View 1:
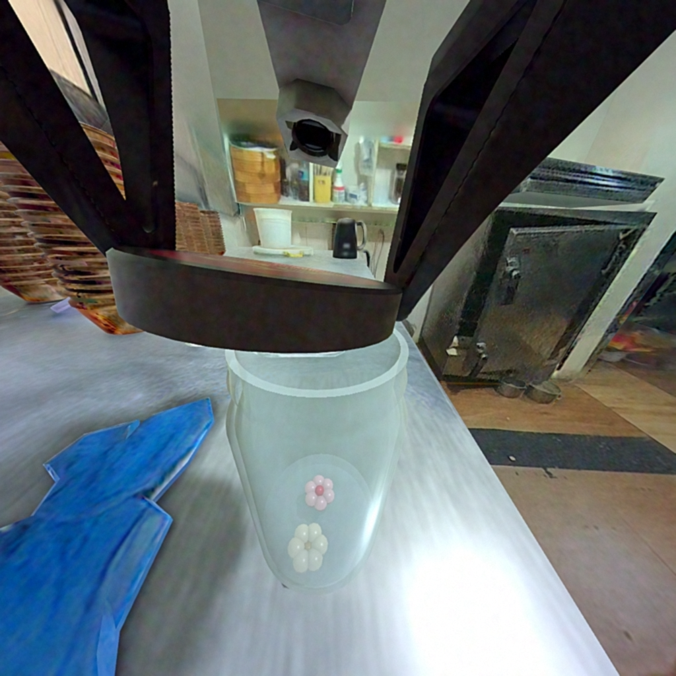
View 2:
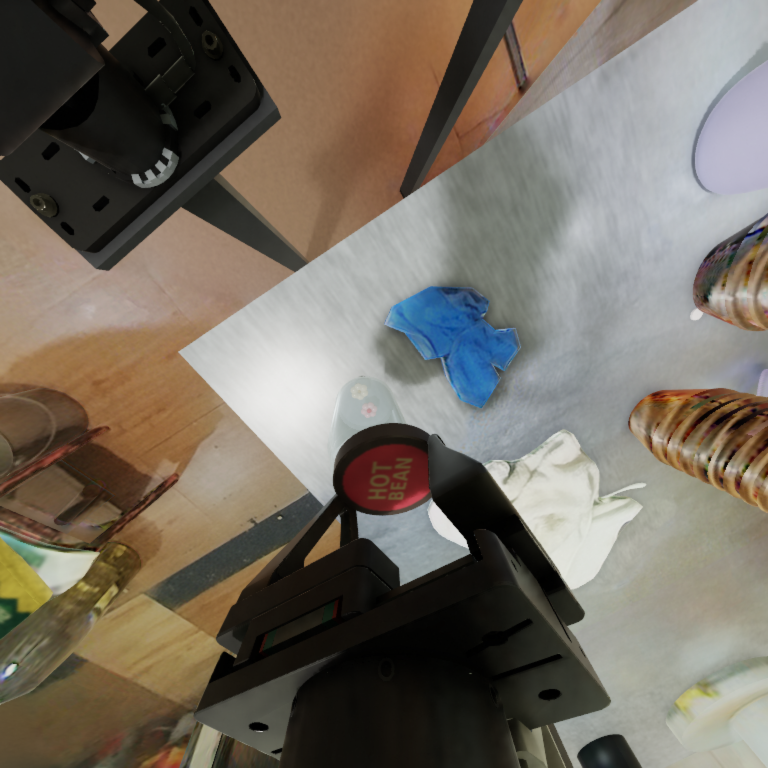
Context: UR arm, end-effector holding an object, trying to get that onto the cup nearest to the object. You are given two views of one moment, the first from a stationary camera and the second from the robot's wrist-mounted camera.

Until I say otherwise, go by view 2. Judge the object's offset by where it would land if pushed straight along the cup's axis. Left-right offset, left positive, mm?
-10.7 mm
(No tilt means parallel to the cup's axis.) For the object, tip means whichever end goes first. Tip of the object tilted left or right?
Right
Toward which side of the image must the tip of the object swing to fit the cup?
Left
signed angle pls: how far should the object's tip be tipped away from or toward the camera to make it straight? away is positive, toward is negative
+10°
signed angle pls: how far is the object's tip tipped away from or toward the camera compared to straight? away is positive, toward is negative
-10°
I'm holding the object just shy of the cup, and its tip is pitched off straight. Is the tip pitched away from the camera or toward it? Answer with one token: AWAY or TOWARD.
TOWARD
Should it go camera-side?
No.
